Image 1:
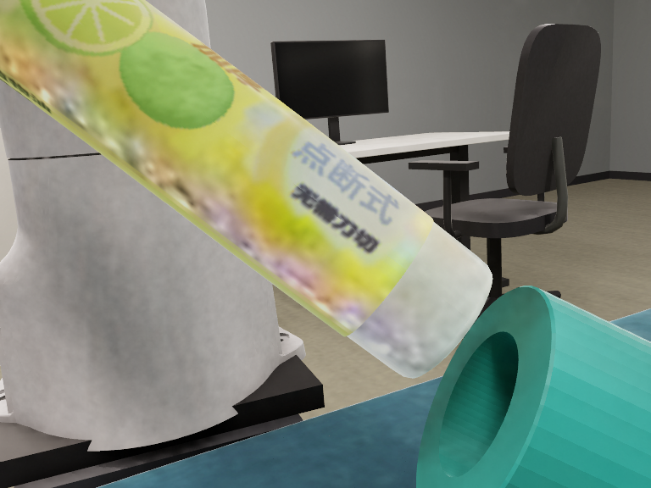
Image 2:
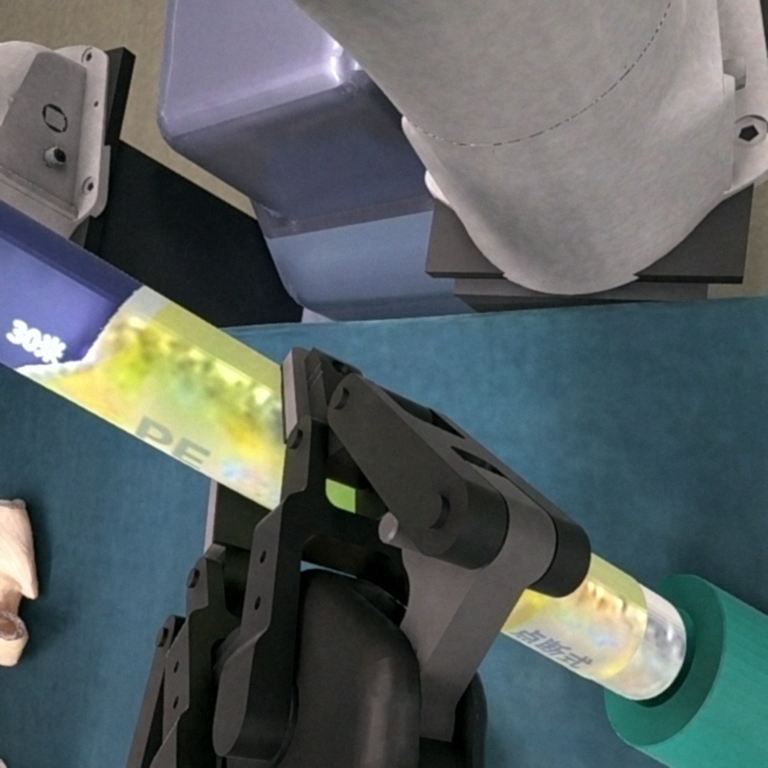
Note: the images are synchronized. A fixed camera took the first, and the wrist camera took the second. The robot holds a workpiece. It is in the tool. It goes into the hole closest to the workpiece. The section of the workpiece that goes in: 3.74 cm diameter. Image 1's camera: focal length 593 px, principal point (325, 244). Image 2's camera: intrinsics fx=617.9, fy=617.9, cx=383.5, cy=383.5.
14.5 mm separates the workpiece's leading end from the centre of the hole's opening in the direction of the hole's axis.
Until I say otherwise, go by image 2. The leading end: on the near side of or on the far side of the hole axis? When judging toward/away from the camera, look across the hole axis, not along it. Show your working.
Image 2: leading end at (645, 648), hole at (658, 654)
Image 1: leading end at (449, 323), hole at (475, 401)
Let g be the gap along the axis, d the offset away from image 2's camera, and s the offset downward in image 2
s ≈ 0.1 mm
In image 2 it looks 4.1 mm out along the axis: 0.84 g + 0.54 d = 4.1
In image 1 it looks -15.0 mm across the axis (down is positive): 1.0 d + 0.08 s = -15.0
Solving: g = 14.5 mm, d = -15.0 mm
So: near side

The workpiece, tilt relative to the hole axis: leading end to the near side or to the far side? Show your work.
If it were straight, the workpiece would be seen about 58° from end-on
It's seen about 47° from end-on
Its tail end leans 58 - 47 = 11° to the near side, so its leading end points to the far side
So: far side

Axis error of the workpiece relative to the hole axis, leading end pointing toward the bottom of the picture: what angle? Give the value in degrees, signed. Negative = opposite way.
0

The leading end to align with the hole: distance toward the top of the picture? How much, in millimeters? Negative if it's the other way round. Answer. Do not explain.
0.1
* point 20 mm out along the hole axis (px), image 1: (405, 368)
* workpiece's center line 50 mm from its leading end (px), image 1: (292, 205)
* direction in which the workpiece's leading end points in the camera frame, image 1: [0.80, 0.60, 0.03]
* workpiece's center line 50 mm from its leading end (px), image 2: (535, 585)
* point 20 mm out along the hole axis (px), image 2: (612, 628)
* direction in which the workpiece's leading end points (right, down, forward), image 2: [0.83, 0.51, 0.23]
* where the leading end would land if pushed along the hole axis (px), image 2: (681, 668)
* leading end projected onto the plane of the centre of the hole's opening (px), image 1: (499, 347)

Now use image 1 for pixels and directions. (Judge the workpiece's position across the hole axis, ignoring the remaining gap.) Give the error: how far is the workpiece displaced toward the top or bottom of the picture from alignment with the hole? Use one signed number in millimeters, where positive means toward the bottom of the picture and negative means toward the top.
-15.1 mm
